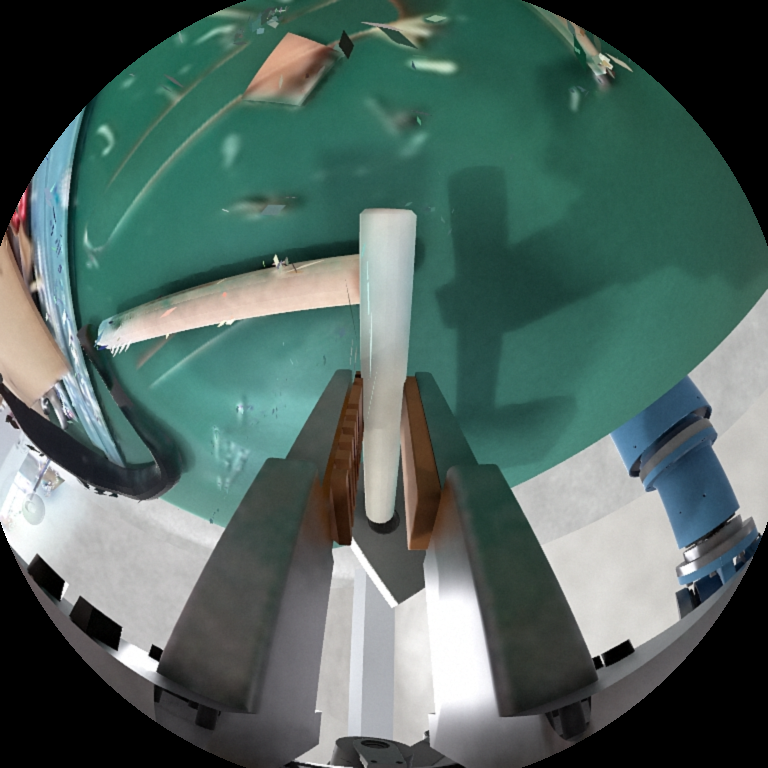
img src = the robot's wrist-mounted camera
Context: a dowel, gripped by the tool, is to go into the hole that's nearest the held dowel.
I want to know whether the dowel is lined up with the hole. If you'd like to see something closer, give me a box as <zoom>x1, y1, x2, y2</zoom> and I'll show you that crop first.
<zoom>330, 440, 430, 540</zoom>
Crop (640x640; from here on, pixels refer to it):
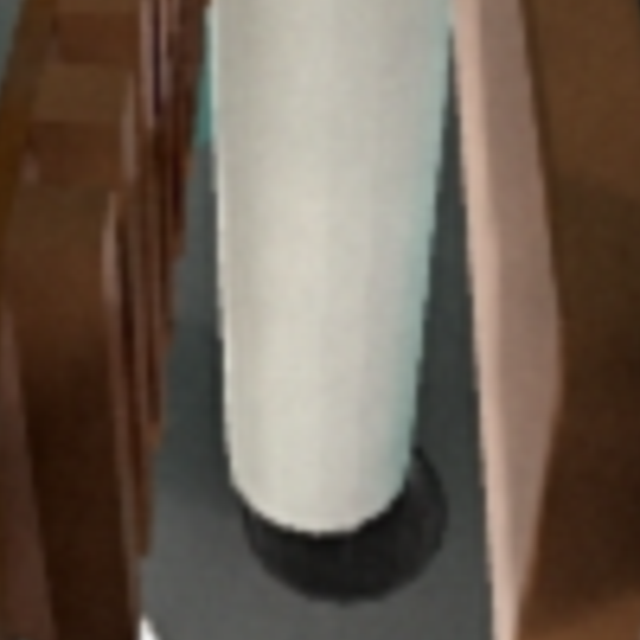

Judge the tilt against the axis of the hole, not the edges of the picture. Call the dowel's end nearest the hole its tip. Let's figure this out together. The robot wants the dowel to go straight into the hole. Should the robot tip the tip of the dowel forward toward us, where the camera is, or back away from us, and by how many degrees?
Back away from us, 9 degrees.

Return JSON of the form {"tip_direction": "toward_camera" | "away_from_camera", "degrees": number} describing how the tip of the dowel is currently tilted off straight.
{"tip_direction": "toward_camera", "degrees": 9}

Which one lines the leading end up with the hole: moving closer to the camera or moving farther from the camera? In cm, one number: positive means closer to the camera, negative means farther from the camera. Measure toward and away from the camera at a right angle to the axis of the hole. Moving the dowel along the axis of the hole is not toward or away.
0.24

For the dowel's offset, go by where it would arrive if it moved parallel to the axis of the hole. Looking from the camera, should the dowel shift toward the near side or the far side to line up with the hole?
Near side
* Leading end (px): (318, 463)
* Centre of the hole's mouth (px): (344, 510)
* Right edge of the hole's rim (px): (440, 514)
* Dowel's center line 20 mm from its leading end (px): (324, 269)
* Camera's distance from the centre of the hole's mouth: 11.1 cm
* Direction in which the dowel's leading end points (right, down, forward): [-0.03, 0.83, 0.55]
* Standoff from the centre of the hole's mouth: 0.15 cm
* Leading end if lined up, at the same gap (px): (345, 502)
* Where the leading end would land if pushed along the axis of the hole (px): (318, 472)
